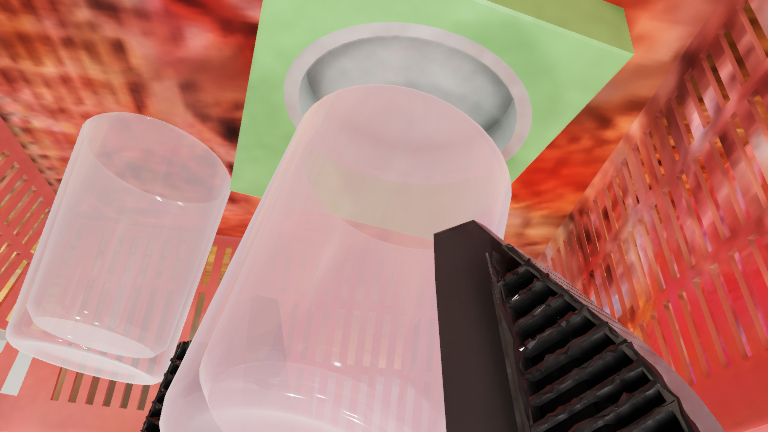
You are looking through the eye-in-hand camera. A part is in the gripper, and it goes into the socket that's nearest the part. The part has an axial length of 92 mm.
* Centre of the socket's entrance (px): (407, 117)
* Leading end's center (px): (400, 175)
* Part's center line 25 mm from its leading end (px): (382, 232)
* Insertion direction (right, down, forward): [0.08, -0.84, 0.54]
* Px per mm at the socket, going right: 3.2
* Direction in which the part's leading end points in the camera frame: [0.22, -0.64, 0.74]
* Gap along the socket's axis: 23.1 mm
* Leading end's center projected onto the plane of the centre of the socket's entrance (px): (405, 117)
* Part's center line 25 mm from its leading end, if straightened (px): (395, 249)
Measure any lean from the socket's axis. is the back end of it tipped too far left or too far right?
left
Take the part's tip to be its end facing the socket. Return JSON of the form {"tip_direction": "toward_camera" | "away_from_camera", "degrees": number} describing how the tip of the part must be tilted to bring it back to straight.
{"tip_direction": "toward_camera", "degrees": 16}
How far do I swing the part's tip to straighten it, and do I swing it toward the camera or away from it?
16°, toward the camera
